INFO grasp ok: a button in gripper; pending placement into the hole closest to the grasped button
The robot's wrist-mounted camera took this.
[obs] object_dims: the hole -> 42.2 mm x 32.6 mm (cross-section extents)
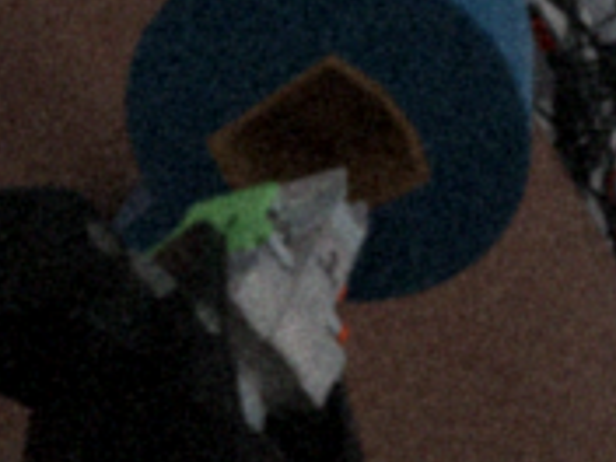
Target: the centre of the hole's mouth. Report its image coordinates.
(315, 159)
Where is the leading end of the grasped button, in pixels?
(295, 200)
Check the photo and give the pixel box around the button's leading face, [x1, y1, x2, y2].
[229, 165, 368, 231]
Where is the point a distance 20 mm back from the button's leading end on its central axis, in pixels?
(262, 261)
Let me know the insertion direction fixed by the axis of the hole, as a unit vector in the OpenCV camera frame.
[0.25, -0.67, 0.69]
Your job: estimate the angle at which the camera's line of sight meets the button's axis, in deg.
46°
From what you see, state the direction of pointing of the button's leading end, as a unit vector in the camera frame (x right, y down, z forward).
[0.36, -0.70, 0.61]
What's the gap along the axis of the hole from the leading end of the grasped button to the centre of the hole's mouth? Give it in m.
0.0086 m
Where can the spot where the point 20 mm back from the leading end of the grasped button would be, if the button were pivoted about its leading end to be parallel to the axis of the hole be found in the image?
(272, 259)
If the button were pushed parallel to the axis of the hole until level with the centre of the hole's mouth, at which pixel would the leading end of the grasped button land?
(304, 178)
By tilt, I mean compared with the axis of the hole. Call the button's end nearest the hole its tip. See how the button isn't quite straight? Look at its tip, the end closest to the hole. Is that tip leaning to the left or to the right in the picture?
Right
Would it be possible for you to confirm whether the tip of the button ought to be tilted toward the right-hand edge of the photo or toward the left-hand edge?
It ought to be tilted toward the left-hand edge.
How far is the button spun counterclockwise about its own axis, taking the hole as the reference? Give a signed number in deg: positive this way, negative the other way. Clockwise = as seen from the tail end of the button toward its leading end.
-9
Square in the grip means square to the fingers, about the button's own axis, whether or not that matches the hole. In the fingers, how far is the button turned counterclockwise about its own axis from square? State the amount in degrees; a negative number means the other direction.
-7
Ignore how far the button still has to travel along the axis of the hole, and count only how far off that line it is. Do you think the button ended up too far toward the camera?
No
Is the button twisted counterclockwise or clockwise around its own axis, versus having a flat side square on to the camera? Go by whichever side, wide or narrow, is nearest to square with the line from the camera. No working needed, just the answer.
clockwise
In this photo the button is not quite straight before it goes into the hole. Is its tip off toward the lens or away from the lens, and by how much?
Toward the lens, 6°
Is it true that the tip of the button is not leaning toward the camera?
No
